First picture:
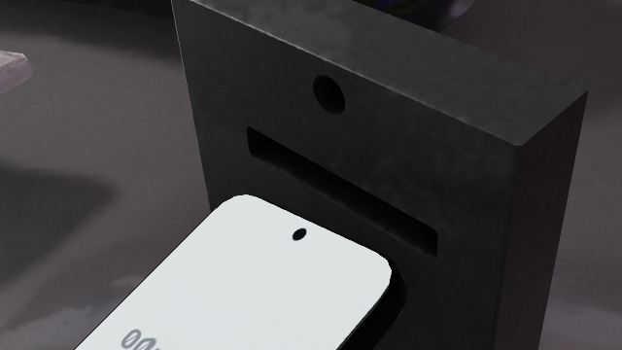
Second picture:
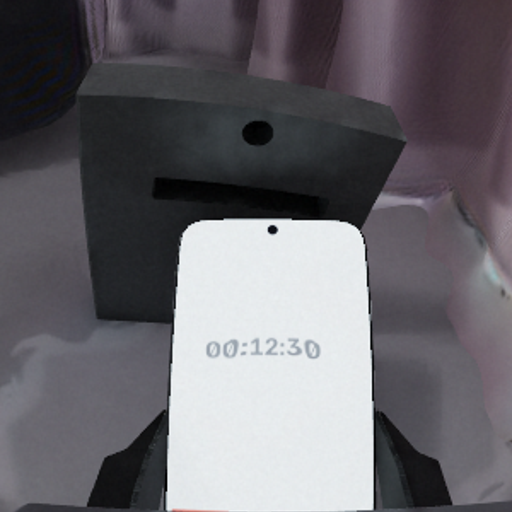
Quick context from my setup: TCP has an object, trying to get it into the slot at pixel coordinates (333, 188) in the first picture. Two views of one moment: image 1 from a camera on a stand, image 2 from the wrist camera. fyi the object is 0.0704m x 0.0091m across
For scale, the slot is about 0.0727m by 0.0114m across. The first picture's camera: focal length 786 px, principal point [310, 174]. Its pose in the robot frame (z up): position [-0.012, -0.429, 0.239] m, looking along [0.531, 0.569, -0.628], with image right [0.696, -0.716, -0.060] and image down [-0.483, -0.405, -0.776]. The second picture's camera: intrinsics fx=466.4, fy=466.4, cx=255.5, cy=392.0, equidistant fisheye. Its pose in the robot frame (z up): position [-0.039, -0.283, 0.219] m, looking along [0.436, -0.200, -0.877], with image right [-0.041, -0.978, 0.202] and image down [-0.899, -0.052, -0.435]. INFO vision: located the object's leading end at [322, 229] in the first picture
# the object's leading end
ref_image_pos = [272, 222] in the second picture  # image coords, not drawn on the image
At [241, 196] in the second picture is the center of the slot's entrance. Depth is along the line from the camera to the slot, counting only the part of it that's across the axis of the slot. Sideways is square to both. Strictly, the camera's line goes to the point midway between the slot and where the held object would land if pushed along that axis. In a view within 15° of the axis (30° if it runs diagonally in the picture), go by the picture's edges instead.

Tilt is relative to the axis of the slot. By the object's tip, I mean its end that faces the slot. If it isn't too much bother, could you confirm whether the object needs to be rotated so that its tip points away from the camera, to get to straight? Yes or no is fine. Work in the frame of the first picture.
Yes

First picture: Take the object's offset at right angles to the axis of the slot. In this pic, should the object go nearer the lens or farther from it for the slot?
Farther

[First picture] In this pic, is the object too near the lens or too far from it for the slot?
Too near

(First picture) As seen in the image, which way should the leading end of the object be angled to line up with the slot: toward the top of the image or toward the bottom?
bottom

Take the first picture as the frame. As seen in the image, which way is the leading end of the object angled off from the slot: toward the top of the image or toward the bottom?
top

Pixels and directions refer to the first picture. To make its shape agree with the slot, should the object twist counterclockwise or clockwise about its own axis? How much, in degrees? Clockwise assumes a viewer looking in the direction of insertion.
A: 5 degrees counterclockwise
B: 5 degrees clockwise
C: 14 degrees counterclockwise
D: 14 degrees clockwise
D

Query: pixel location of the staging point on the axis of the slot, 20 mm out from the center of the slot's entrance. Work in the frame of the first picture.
[283, 225]

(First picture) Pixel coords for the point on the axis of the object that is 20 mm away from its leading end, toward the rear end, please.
[270, 285]

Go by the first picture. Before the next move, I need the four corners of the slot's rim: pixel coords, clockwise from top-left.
[245, 124], [438, 231], [436, 263], [249, 154]

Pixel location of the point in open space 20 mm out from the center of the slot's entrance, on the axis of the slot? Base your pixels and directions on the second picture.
[242, 230]

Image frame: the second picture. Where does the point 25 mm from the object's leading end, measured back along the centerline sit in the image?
[272, 281]

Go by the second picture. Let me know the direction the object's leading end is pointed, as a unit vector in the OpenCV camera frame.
[0.02, -0.98, 0.18]

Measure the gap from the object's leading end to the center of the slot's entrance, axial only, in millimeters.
16.4

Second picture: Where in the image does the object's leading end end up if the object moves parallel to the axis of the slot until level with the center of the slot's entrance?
[270, 195]

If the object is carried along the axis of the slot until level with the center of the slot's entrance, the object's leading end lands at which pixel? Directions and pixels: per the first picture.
[363, 198]

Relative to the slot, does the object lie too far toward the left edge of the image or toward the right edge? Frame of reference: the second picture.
It lies too far toward the right edge.

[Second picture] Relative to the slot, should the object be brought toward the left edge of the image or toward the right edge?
It should be brought toward the left edge.
